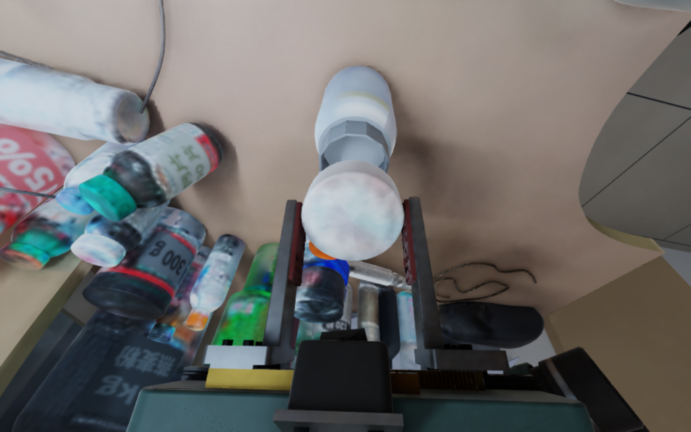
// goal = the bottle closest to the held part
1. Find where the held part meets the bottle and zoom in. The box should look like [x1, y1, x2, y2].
[280, 100, 450, 270]
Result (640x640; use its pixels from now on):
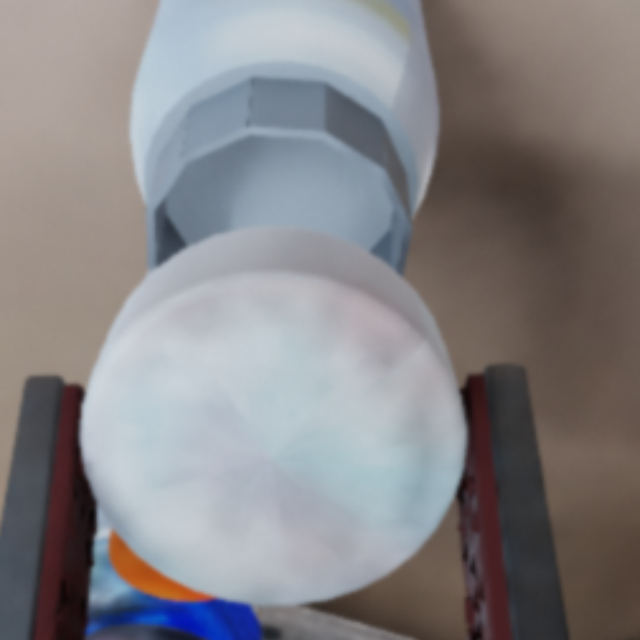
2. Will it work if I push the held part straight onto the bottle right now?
Not yet. Tilt the held part's tail end 17° further from the camera, pivoting on its leading end. Shift the held part 3.2 mm nearer to the camera. Then slide it straight on.
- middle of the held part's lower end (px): [274, 390]
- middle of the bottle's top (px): [276, 248]
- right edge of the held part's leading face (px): [446, 400]
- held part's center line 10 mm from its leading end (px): [272, 422]
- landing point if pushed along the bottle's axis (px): [281, 263]
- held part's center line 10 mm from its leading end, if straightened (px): [271, 438]
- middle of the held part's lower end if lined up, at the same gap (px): [268, 374]
